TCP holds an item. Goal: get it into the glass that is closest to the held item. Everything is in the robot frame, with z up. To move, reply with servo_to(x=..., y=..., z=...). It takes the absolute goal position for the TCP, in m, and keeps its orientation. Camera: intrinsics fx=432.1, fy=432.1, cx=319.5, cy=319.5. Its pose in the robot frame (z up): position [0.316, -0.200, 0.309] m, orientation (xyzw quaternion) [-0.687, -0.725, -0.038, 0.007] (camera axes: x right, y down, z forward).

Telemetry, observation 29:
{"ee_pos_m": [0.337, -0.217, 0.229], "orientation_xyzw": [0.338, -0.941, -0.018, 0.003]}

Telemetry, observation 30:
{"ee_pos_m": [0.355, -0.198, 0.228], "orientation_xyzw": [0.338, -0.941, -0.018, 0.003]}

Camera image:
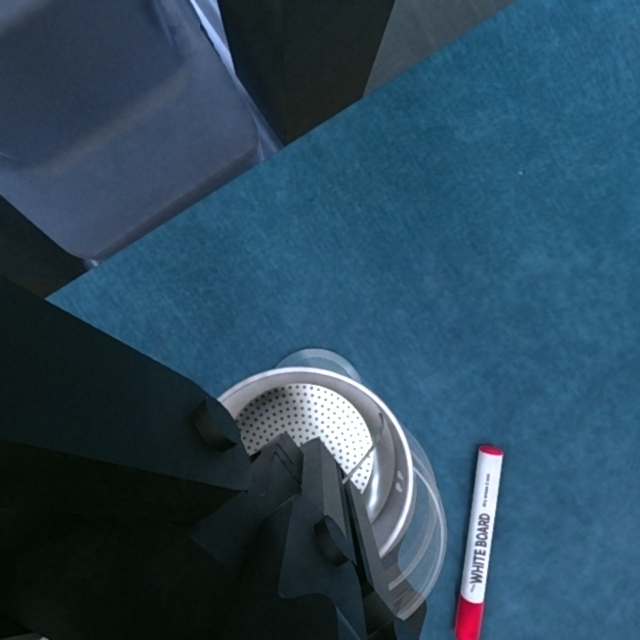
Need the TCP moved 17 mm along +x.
servo_to(x=0.372, y=-0.198, z=0.228)
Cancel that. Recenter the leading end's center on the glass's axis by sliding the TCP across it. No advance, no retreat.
servo_to(x=0.384, y=-0.184, z=0.228)
